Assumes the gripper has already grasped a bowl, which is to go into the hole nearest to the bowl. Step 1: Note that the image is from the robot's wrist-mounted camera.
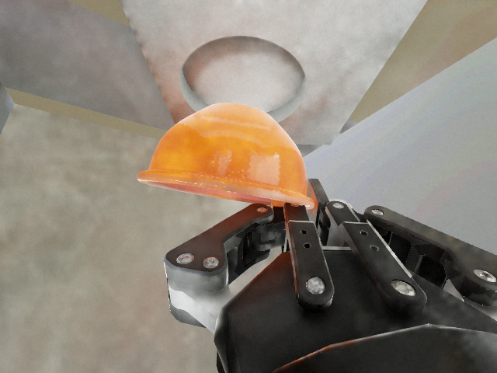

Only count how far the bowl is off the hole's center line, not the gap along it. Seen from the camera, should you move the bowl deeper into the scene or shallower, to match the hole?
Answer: Shallower

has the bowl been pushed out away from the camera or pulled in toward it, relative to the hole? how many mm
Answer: pushed out away from the camera, 10.8 mm

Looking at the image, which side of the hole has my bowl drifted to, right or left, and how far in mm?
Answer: Left, 1.1 mm

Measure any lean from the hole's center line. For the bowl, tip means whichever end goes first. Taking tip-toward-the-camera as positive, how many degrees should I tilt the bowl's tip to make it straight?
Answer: -15 degrees

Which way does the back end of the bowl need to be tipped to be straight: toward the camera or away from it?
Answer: The back end needs to be tipped toward the camera.

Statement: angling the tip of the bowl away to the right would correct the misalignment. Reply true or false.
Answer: false

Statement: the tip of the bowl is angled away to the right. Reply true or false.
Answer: true

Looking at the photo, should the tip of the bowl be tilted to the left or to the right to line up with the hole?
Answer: To the left.
